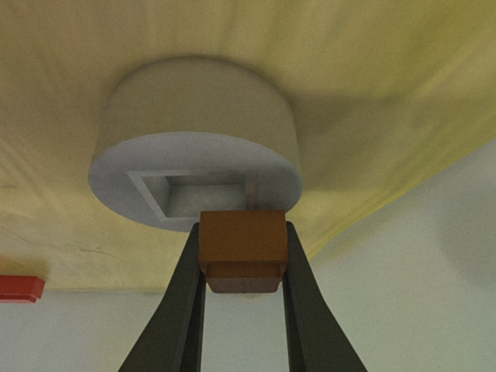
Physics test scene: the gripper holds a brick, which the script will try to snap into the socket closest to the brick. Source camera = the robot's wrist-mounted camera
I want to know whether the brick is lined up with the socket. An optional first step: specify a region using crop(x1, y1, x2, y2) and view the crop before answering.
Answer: crop(110, 50, 370, 310)
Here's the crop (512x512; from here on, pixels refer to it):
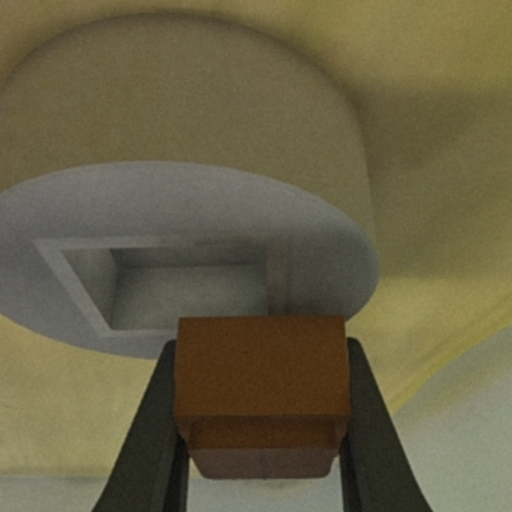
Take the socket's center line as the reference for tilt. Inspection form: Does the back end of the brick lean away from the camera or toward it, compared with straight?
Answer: The back end leans 1.9° toward the camera.
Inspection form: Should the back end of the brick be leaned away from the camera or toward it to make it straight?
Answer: The back end should be leaned 1.9° away from the camera.
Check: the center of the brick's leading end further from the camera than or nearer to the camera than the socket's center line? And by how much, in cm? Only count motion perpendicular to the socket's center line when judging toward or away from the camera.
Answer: 2.09 cm further
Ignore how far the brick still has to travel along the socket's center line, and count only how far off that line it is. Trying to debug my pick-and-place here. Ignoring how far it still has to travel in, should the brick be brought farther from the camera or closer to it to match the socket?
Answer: Closer
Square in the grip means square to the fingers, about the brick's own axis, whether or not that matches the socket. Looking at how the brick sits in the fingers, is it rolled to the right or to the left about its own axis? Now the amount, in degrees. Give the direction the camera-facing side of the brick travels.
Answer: 0.5° left
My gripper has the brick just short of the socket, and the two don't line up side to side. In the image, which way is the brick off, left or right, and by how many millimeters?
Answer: Right, 16.9 mm
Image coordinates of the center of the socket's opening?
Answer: (178, 292)
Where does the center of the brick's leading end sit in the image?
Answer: (263, 349)
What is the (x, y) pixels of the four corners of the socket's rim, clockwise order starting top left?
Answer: (59, 249), (265, 243), (268, 325), (111, 330)
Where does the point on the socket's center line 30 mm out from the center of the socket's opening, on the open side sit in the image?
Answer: (168, 462)
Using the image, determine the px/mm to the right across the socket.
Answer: 5.5
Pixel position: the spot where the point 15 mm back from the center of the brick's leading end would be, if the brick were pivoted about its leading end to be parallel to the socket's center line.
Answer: (265, 419)
